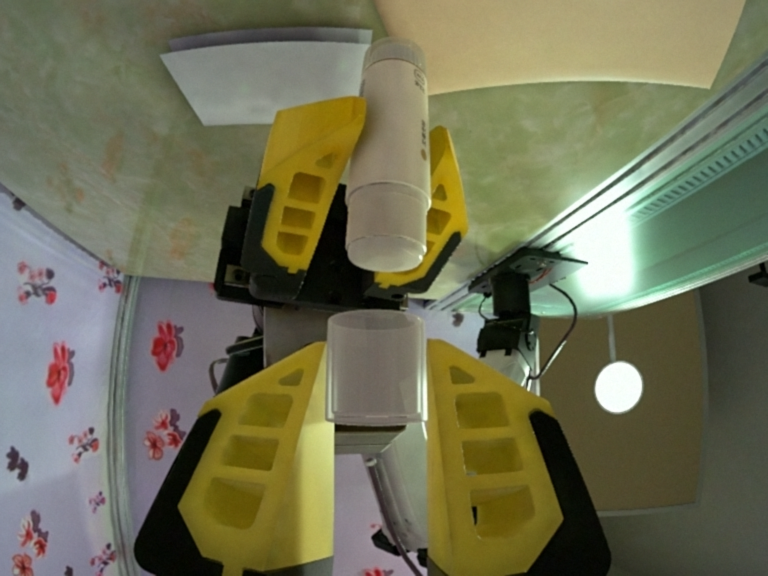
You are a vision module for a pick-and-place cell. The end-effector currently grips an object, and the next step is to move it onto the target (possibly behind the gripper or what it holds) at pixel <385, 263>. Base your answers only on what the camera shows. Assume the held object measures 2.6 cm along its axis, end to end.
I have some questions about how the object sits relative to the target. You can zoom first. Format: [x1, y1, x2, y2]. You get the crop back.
[230, 200, 530, 500]
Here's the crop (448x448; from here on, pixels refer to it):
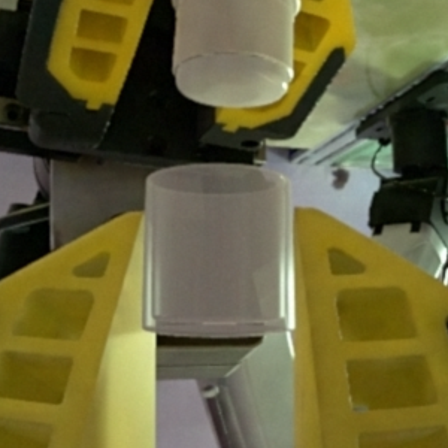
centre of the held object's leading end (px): (218, 181)
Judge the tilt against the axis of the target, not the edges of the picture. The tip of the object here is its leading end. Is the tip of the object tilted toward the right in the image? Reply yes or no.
no
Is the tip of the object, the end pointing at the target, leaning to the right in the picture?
No
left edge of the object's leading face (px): (147, 180)
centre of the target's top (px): (232, 94)
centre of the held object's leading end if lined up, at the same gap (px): (230, 181)
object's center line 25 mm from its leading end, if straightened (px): (214, 323)
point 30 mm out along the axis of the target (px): (228, 259)
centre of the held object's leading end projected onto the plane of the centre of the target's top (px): (221, 94)
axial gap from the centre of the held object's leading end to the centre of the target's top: 16.2 mm
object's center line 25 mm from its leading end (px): (218, 323)
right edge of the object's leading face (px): (289, 181)
